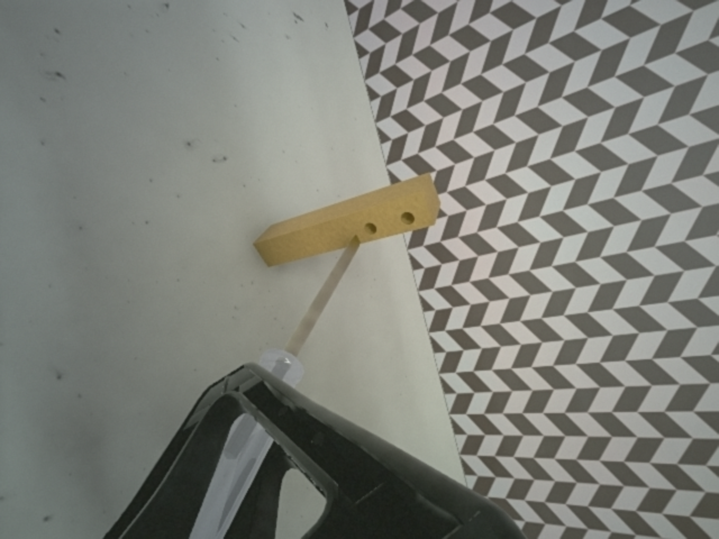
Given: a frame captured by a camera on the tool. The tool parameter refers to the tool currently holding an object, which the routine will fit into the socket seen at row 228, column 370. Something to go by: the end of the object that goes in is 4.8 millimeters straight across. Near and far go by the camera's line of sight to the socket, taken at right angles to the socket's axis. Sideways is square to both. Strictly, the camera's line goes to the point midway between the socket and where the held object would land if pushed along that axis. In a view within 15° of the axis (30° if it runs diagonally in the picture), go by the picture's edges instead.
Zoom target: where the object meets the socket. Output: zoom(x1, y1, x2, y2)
zoom(300, 170, 420, 290)
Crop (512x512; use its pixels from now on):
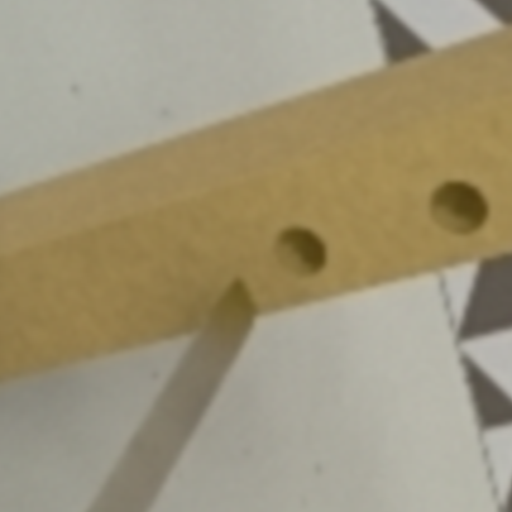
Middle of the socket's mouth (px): [299, 251]
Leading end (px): [246, 293]
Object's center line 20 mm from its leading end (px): [182, 402]
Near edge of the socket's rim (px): [311, 231]
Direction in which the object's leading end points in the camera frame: [0.31, -0.59, 0.75]
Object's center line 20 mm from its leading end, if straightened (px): [182, 402]
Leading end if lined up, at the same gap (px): [292, 265]
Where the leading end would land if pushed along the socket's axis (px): [255, 280]
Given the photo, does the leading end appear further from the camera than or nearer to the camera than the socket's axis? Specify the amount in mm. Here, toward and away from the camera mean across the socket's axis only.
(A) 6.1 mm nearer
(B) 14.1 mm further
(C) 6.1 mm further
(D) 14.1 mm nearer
C
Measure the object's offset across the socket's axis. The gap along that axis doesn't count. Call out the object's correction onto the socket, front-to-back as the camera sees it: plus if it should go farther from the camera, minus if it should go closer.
-6.1 mm
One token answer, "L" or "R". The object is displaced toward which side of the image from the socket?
L
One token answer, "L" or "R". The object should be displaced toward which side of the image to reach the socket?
R
